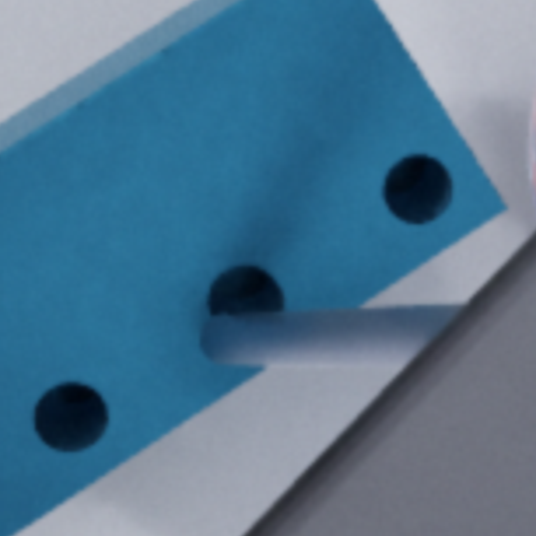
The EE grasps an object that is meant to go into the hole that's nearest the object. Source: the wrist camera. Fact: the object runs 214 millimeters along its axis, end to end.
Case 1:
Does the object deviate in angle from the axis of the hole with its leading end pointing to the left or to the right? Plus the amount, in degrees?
Left, 14.9°

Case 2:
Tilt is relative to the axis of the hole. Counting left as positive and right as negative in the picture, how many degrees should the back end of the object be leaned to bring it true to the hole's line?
14.9°

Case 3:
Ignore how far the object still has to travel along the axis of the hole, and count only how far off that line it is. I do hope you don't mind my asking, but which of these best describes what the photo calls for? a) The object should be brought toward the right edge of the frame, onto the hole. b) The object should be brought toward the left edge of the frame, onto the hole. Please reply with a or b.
a

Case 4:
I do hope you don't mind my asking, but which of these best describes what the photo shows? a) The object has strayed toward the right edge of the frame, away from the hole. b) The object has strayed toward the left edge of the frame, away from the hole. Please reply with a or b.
b

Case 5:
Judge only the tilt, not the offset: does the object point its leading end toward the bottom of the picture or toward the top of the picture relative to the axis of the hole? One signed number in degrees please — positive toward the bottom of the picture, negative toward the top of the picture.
14.8

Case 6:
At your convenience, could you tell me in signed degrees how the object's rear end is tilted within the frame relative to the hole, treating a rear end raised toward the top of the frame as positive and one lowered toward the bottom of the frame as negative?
+14.8°
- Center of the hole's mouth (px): [246, 302]
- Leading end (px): [224, 339]
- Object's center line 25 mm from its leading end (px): [296, 331]
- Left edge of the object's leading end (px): [198, 341]
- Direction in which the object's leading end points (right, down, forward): [-0.48, 0.09, 0.88]
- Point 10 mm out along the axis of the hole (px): [252, 322]
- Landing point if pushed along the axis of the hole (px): [221, 329]
